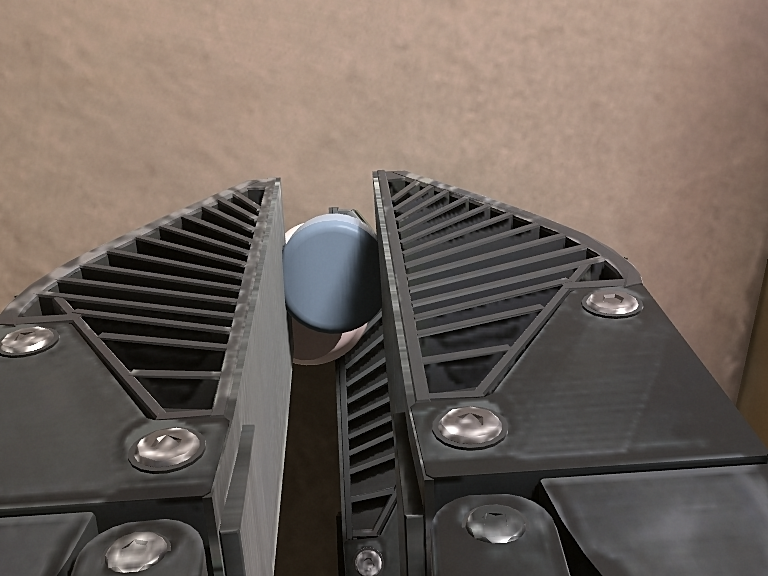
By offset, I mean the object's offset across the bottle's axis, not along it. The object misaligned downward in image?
No

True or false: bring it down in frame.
True

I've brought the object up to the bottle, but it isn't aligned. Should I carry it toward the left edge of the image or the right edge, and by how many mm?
The left edge, 4.4 mm
